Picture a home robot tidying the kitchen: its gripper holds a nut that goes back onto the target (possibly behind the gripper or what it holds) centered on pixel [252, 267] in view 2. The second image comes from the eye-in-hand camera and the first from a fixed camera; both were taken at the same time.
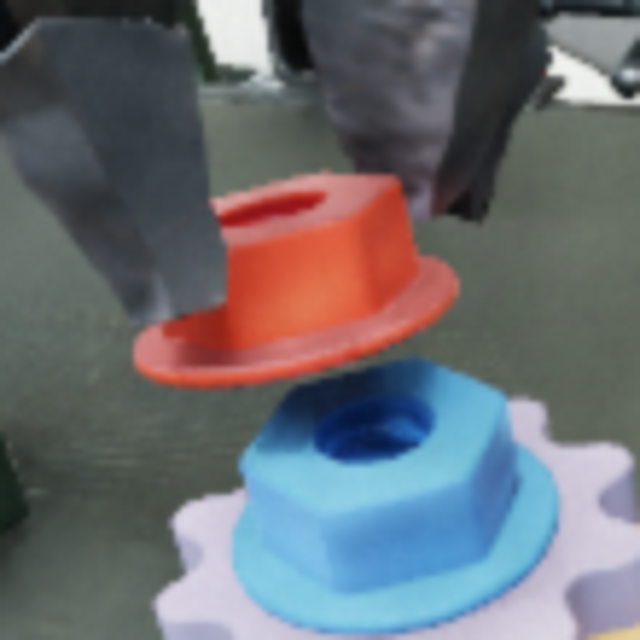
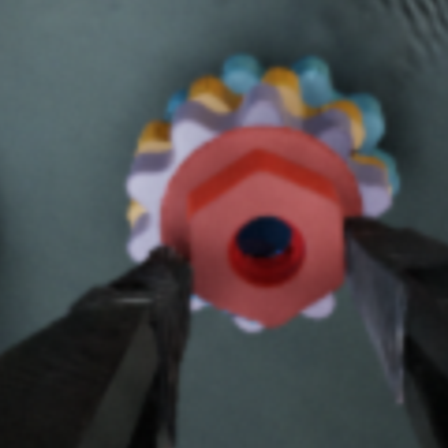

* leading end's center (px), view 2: x=261, y=221
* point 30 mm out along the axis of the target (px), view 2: x=247, y=379
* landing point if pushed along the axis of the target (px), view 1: x=308, y=373
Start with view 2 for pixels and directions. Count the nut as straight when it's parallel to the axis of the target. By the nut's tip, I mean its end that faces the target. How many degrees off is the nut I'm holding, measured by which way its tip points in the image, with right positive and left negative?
-5°
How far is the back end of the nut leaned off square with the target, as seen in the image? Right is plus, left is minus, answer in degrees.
5°
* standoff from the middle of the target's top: 5.7 mm
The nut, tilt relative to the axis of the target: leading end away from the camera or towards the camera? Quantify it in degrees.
11 degrees away
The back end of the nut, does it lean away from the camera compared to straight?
No
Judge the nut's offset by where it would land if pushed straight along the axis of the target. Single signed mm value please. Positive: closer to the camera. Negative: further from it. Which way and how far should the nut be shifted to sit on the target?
-13.8
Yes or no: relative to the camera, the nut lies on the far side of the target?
No
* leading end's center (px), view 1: x=297, y=327
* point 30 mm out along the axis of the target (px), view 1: x=316, y=148
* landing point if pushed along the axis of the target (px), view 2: x=262, y=203
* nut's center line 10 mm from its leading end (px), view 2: x=266, y=244
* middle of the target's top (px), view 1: x=373, y=425
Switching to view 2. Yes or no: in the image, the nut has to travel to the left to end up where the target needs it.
Yes
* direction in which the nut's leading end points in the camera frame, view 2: [-0.07, -0.38, 0.92]
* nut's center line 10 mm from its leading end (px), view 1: x=275, y=236
